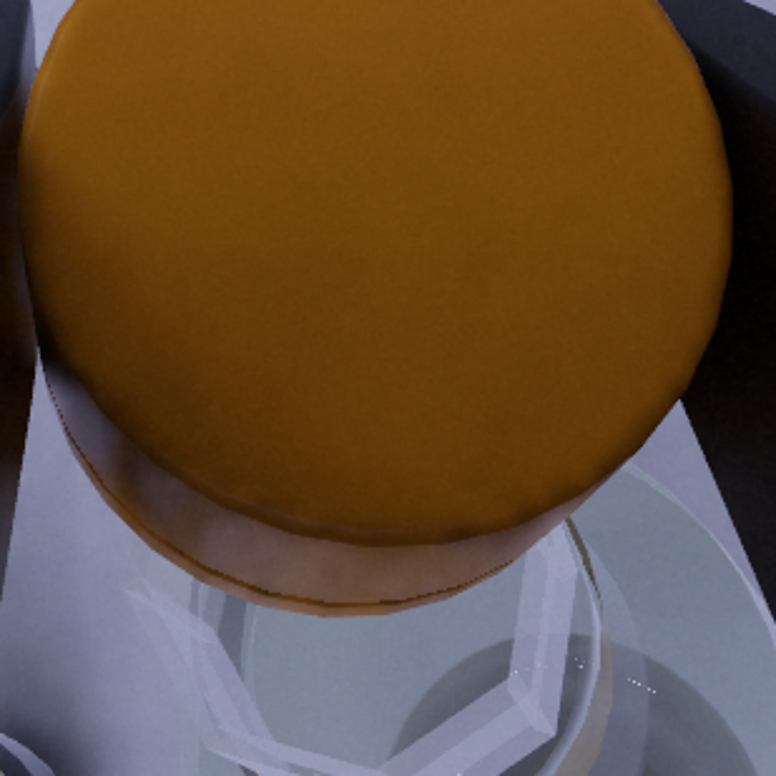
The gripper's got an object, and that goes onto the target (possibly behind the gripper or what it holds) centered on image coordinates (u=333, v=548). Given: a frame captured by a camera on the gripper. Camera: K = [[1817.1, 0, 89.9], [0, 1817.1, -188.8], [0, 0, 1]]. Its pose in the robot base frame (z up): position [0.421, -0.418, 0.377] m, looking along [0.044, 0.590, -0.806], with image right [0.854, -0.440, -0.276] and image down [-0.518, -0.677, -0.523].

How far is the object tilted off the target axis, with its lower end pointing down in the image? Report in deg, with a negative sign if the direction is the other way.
-4
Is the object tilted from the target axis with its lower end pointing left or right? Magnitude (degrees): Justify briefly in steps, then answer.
Lower end at [327, 304]
20 mm back along its center line: [361, 203]
If it were straight, that would be at [258, 181]
The difference has a component of 98.8 px right
At about 20.24 px/mm, that's 98.8 / 20.24 = 4.9 mm
Its rear end leans asin(4.9 / 20) = 14° that way, so its lower end points left
=> 14 deg left
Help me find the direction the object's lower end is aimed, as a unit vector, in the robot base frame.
[-0.18, 0.18, -0.97]
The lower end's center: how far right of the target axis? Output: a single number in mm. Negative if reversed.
3.7
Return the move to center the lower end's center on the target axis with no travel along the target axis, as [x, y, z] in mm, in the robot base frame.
[-7.7, -6.9, 0.0]
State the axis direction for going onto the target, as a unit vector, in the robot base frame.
[0.00, 0.00, -1.00]
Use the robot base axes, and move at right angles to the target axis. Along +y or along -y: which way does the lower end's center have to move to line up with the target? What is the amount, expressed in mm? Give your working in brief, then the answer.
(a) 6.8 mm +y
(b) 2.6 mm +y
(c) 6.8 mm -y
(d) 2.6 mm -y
Move right ≈ -3.7 mm, along [0.89, -0.46, 0.00]
Move down in the image ≈ 9.6 mm, along [-0.46, -0.89, 0.00]
y: -3.7 × -0.46 + 9.6 × -0.89 = -6.8 mm
=> c
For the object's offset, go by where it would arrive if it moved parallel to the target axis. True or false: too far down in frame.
False
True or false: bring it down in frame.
True
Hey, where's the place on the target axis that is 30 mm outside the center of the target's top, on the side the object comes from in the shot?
[235, 433]
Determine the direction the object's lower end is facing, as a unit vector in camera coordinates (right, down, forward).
[0.03, 0.48, 0.88]
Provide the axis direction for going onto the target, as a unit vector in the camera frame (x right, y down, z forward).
[0.28, 0.52, 0.81]
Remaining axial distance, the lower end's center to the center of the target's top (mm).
Unclear from nearly end-on: about 15 to 29 mm. A side view would help.
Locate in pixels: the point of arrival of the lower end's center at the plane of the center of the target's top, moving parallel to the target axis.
[377, 392]
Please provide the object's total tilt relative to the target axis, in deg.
15
